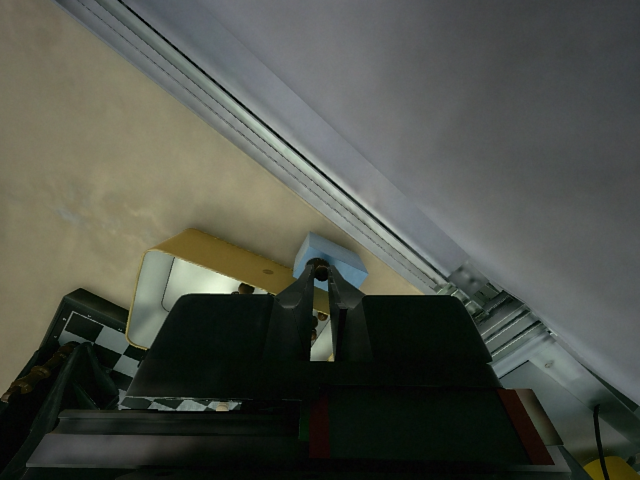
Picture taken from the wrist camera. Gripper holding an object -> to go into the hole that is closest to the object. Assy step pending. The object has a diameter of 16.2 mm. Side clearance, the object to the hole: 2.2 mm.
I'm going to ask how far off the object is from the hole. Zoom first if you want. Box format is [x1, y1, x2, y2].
[270, 210, 370, 310]
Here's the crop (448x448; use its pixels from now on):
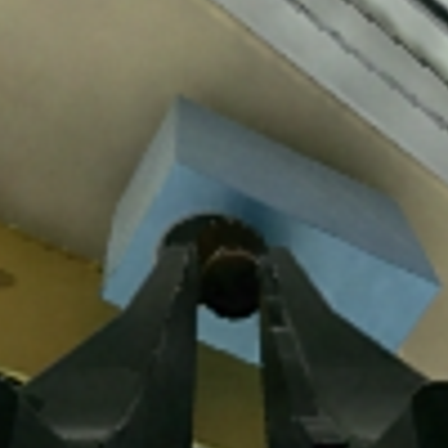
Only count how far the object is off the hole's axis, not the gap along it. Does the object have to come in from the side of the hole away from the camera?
No
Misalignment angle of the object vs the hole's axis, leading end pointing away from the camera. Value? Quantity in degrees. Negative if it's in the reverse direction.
18
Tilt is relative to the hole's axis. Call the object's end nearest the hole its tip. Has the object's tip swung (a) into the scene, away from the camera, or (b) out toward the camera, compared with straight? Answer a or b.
a
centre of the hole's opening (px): (207, 260)
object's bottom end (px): (228, 258)
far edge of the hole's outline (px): (210, 305)
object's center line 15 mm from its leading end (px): (231, 274)
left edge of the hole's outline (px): (156, 264)
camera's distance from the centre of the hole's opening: 17.3 cm
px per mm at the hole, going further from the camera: 4.4
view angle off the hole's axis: 29°
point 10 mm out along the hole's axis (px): (208, 286)
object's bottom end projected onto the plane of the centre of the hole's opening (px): (227, 250)
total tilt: 18°
